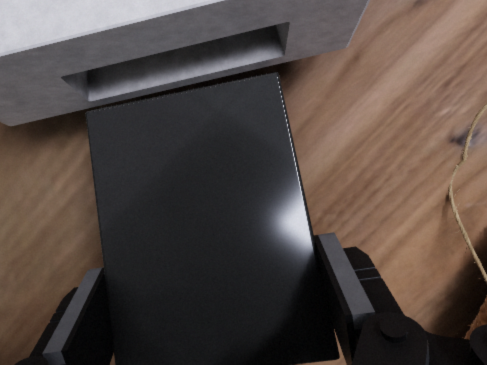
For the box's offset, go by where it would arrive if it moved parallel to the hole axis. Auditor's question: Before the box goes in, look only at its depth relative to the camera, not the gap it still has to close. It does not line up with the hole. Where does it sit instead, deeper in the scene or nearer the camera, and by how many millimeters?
Deeper in the scene, 15.9 mm
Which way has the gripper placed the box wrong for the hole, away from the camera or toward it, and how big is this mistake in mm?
Away from the camera, 15.9 mm.
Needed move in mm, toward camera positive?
15.9 mm
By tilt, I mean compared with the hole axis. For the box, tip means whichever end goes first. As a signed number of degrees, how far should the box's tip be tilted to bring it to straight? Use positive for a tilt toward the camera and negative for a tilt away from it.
-8°
